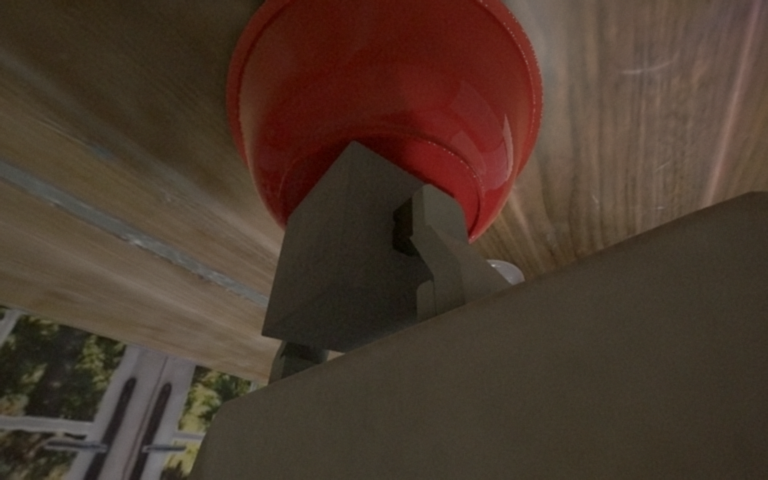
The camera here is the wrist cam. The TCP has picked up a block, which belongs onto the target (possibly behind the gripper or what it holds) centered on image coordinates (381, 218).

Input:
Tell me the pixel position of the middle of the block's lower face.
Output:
(371, 210)
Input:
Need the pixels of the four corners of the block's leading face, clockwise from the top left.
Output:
(353, 138), (460, 203), (383, 256), (287, 217)
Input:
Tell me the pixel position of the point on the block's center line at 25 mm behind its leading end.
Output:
(369, 260)
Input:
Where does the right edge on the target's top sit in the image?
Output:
(457, 222)
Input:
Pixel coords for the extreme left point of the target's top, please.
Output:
(304, 215)
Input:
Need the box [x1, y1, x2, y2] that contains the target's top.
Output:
[304, 156, 458, 261]
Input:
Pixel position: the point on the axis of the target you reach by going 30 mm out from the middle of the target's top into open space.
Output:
(379, 275)
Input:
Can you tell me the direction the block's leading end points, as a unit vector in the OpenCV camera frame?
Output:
[0.01, -0.82, 0.57]
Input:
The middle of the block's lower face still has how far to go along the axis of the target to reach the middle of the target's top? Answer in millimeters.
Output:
2.5 mm
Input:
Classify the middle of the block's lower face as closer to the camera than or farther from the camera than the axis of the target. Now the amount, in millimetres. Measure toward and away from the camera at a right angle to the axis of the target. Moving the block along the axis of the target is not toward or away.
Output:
7.7 mm closer
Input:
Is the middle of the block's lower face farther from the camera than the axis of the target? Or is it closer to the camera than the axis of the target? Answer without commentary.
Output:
Closer
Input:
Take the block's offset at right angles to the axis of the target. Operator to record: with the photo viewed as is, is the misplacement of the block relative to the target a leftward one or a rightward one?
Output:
Leftward
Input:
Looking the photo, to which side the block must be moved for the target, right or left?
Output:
Right
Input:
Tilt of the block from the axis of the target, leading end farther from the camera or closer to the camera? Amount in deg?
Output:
3° closer
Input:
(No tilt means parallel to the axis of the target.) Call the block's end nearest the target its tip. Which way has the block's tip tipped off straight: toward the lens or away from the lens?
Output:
Toward the lens, by 3°.
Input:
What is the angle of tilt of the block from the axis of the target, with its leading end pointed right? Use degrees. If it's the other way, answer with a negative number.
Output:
-1
